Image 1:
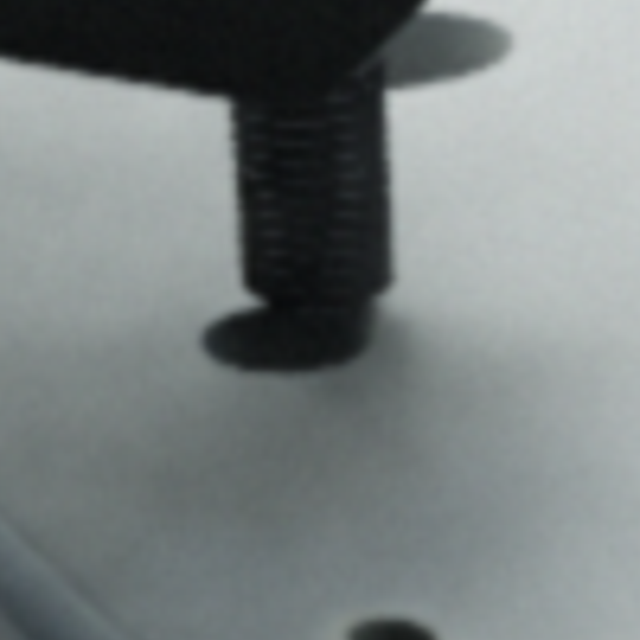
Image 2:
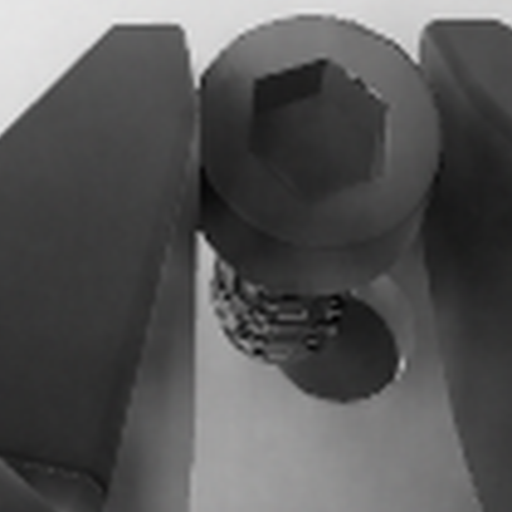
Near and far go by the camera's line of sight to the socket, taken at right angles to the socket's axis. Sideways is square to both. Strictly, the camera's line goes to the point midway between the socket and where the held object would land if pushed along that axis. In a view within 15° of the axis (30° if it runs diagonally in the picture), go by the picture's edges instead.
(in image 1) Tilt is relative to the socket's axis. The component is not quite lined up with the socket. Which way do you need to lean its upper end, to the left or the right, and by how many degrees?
To the left, 4°

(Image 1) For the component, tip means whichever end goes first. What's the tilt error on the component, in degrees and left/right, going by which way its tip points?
4° left

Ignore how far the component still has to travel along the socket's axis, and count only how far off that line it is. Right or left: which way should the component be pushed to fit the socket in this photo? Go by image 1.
It should be pushed to the left.

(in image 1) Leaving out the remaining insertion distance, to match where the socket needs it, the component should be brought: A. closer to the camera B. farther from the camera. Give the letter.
A

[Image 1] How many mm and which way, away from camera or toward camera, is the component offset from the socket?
3.6 mm away from the camera.

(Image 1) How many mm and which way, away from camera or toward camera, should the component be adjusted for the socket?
3.6 mm toward the camera.

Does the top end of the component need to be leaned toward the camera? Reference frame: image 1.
No

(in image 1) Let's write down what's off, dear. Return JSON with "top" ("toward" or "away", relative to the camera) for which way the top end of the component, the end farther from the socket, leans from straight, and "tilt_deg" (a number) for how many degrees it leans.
{"top": "toward", "tilt_deg": 4}
